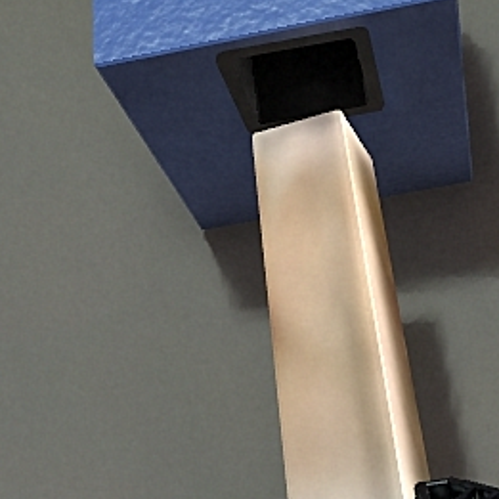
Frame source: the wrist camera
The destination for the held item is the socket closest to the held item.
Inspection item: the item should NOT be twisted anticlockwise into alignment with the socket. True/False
True
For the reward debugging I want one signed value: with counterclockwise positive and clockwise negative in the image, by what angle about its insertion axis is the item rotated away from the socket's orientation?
10°
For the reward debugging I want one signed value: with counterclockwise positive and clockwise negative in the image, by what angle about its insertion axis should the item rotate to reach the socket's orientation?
-10°
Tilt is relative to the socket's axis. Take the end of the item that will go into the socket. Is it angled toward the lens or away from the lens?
Away from the lens
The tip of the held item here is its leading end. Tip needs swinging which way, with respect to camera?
Toward the camera.
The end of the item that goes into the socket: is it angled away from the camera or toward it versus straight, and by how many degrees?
Away from the camera, 4°
